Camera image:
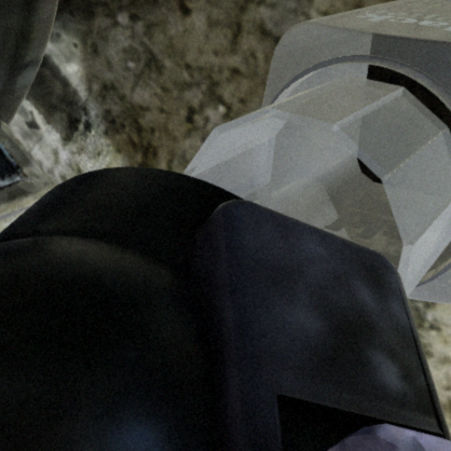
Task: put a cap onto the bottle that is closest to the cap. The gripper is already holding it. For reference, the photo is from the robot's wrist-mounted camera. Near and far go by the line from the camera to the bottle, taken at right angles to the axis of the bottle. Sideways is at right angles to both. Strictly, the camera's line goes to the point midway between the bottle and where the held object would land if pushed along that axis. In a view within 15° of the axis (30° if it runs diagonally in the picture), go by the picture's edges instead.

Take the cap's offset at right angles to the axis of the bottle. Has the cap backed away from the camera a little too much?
Yes
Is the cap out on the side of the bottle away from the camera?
Yes
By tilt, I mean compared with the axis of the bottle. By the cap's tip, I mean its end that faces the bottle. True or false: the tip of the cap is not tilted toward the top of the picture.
False
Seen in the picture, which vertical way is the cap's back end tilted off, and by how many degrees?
Down, 14°
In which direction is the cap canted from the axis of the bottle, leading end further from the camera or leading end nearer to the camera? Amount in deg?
1° further
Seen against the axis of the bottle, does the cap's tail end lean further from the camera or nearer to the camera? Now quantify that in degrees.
1° nearer
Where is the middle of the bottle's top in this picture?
(284, 237)
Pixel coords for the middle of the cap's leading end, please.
(172, 330)
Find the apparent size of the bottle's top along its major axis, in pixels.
256
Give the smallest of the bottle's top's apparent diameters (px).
214
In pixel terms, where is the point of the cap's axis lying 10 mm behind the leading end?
(138, 383)
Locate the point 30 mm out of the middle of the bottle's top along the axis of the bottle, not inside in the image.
(178, 317)
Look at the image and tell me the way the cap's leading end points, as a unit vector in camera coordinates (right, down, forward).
[0.34, -0.49, 0.80]
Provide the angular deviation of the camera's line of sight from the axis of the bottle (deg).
34
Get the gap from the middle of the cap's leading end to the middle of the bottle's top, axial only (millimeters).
29.8
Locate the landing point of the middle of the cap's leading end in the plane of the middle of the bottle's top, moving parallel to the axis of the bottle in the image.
(278, 249)
